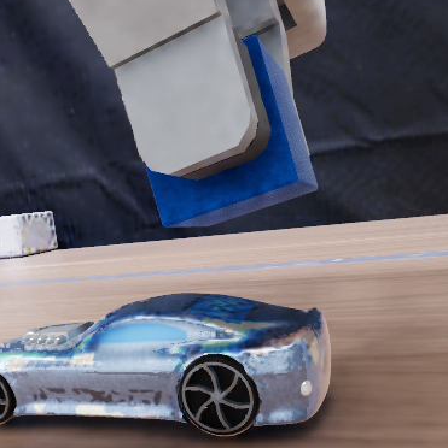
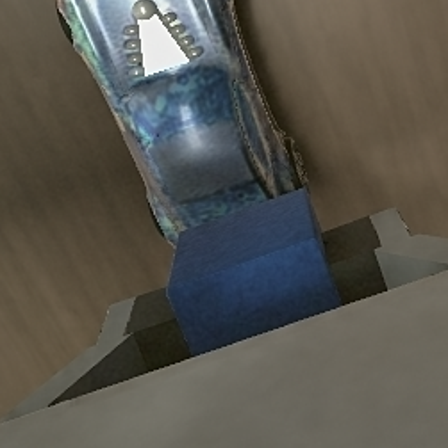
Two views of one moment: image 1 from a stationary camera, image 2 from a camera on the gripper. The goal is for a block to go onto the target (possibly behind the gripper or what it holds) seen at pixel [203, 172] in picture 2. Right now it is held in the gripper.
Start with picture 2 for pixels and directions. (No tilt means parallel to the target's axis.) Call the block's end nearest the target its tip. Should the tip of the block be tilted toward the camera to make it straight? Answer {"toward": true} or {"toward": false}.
{"toward": true}

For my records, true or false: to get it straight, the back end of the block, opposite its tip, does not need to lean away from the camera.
False

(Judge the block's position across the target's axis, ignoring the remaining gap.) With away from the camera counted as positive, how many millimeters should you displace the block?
-11.3 mm

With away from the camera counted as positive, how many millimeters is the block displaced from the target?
11.3 mm

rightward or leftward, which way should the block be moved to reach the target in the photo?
leftward

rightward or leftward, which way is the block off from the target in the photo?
rightward
